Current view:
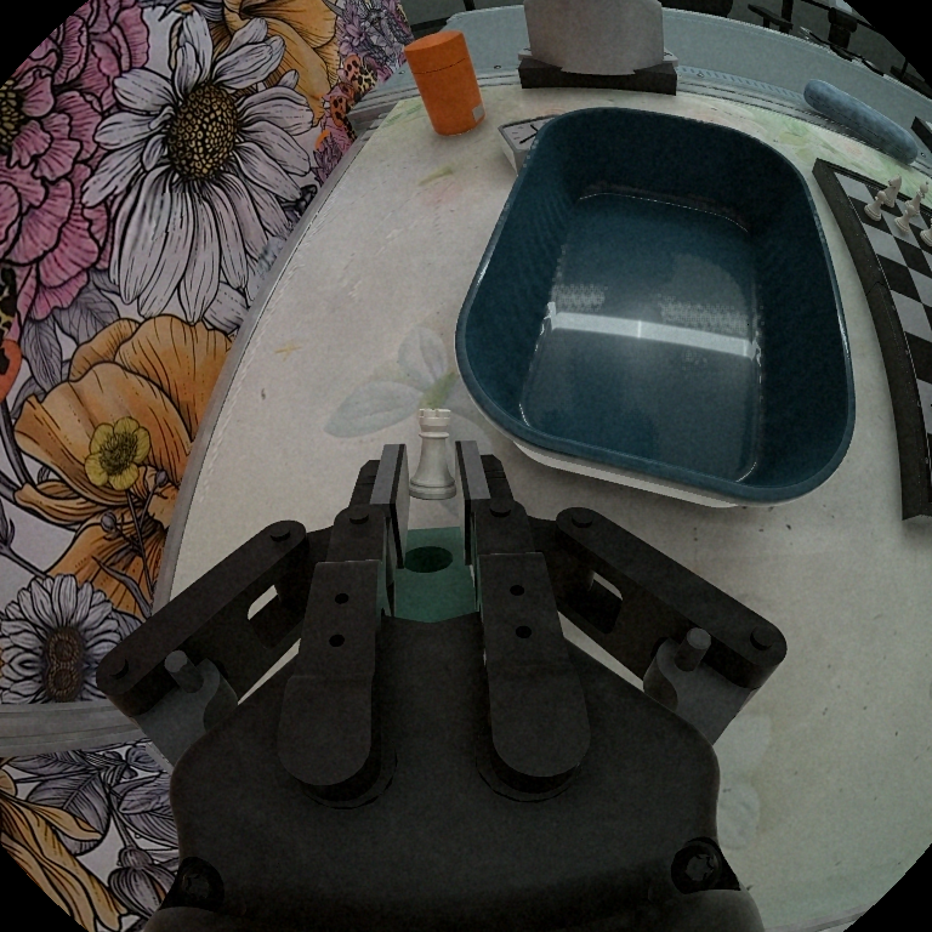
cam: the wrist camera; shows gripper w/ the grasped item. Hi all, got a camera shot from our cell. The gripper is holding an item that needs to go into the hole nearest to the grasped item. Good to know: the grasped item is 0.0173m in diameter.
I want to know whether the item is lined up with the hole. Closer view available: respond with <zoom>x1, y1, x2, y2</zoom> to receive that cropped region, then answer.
<zoom>300, 310, 570, 580</zoom>
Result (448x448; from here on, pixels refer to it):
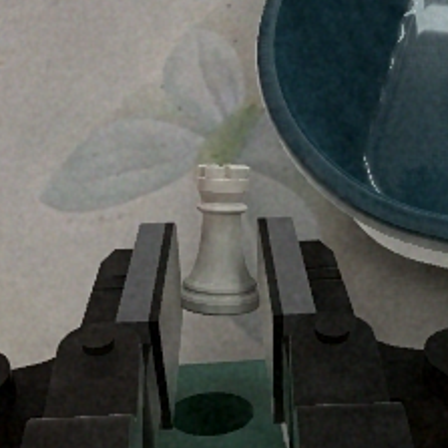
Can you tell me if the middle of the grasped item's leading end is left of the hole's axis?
No
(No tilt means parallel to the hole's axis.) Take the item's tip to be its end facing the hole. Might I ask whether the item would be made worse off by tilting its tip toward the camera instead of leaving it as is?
Yes
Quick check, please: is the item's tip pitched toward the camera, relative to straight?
Yes
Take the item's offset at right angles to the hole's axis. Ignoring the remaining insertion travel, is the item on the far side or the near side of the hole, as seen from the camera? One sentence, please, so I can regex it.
It is on the far side.
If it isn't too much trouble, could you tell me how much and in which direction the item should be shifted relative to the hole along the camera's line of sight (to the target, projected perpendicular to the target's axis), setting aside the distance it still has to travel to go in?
3 mm toward the camera
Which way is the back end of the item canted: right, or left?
It's canted right.
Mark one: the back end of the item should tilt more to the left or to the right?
left
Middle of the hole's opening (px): [210, 412]
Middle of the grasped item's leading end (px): [219, 305]
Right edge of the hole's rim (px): [254, 409]
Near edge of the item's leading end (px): [220, 317]
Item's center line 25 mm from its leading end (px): [222, 185]
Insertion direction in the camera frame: [0.03, 0.95, 0.31]
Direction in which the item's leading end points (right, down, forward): [-0.05, 0.98, 0.21]
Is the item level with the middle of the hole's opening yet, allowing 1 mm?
No
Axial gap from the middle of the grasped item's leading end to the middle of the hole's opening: 24 mm
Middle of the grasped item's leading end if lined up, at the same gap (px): [203, 312]
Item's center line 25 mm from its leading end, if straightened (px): [212, 187]
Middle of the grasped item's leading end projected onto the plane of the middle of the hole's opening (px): [225, 404]
